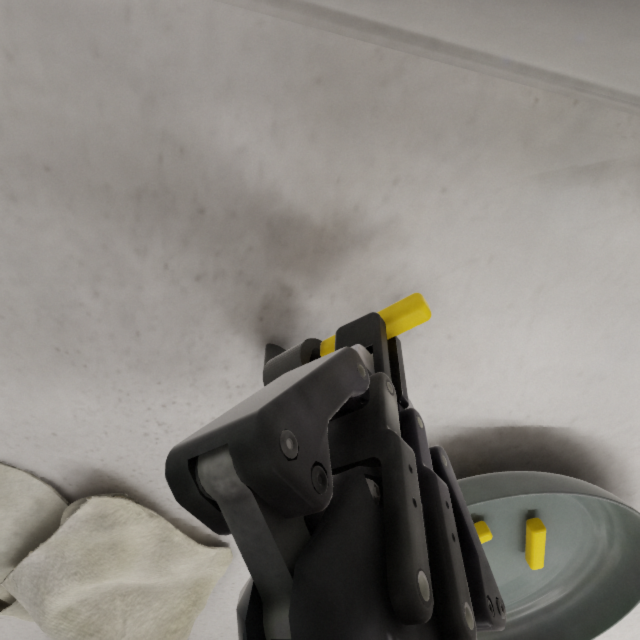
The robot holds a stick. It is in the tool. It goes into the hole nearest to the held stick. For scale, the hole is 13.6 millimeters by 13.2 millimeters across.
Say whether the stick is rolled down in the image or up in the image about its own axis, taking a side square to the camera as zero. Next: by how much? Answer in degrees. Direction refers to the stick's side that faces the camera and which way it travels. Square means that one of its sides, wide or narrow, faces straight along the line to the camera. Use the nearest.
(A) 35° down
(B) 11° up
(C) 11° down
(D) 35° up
A
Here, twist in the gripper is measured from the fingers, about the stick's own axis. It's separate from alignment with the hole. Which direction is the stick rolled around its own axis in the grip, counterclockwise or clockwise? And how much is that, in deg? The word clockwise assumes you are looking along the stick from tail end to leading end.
clockwise, 3°
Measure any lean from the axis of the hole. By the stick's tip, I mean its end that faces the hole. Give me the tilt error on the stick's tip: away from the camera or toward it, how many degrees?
Toward the camera, 14°
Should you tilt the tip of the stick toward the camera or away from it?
away
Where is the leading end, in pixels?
[324, 355]
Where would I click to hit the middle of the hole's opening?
[320, 363]
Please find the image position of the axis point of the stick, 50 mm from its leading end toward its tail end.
[421, 306]
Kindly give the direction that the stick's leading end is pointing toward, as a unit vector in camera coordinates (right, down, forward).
[-0.82, 0.45, 0.36]
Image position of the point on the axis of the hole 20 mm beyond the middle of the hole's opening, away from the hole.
[352, 347]
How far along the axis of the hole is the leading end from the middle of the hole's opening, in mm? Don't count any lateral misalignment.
2.0 mm
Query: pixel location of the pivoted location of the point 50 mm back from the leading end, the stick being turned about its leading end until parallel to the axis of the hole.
[414, 310]
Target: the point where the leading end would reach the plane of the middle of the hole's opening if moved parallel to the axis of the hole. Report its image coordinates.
[321, 357]
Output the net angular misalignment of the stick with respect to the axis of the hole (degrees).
14°
